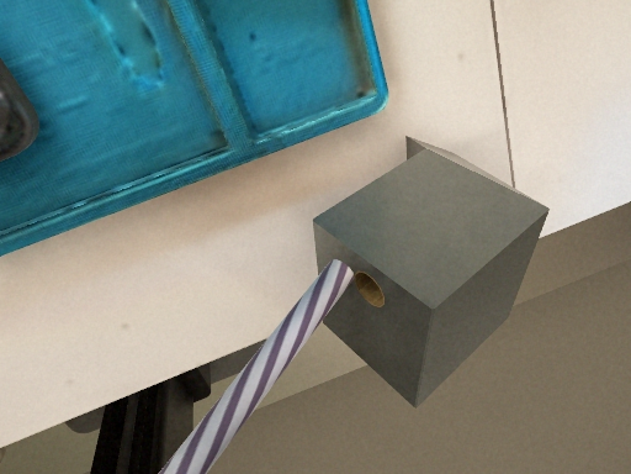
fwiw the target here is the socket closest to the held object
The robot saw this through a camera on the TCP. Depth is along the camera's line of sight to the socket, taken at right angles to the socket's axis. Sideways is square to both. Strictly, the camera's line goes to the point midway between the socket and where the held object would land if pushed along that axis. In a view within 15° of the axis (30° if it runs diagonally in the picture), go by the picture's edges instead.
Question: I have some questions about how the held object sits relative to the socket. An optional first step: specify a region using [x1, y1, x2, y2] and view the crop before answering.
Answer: [250, 180, 430, 360]
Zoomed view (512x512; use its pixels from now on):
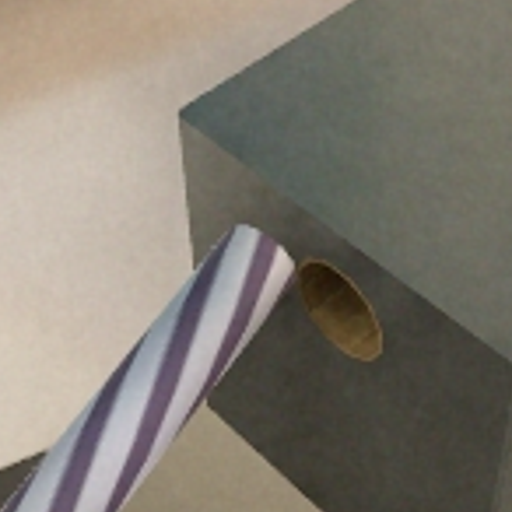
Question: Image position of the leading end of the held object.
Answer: (262, 252)
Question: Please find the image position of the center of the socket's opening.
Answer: (337, 309)
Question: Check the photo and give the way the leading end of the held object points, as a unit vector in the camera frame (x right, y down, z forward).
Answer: [0.58, -0.68, 0.45]
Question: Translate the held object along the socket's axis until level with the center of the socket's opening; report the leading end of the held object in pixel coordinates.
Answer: (285, 236)
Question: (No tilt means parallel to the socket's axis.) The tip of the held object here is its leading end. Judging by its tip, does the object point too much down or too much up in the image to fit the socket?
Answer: up
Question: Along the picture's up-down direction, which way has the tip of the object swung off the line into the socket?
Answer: Upward
